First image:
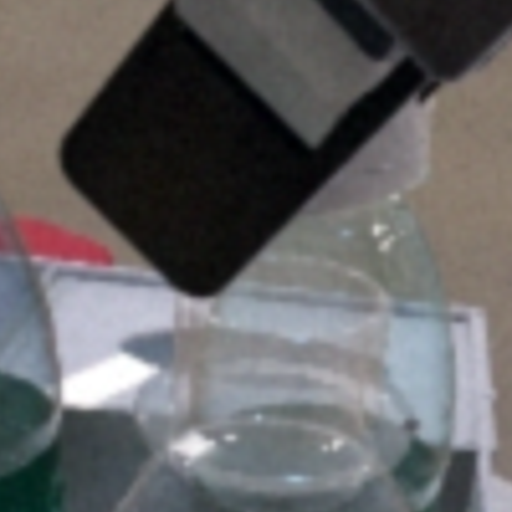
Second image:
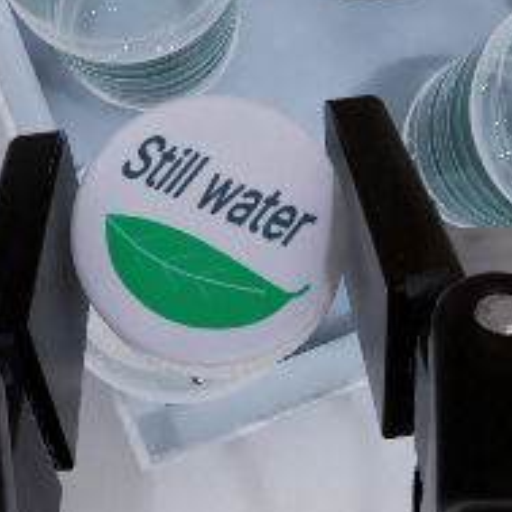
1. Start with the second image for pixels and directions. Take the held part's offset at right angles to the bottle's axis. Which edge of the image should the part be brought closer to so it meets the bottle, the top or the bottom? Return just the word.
bottom

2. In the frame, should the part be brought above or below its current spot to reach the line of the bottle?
Below

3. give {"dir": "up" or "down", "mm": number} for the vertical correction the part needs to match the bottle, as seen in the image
{"dir": "down", "mm": 5}

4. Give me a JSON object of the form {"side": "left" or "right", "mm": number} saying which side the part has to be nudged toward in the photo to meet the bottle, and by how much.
{"side": "left", "mm": 8}

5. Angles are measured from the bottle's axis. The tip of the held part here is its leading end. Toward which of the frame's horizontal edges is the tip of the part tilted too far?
Toward the bottom edge

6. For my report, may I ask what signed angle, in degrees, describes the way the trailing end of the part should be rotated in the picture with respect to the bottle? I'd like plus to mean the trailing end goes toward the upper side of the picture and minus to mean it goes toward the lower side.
-12°

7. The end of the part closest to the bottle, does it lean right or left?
It leans right.

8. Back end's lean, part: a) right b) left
b

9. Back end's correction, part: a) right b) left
a
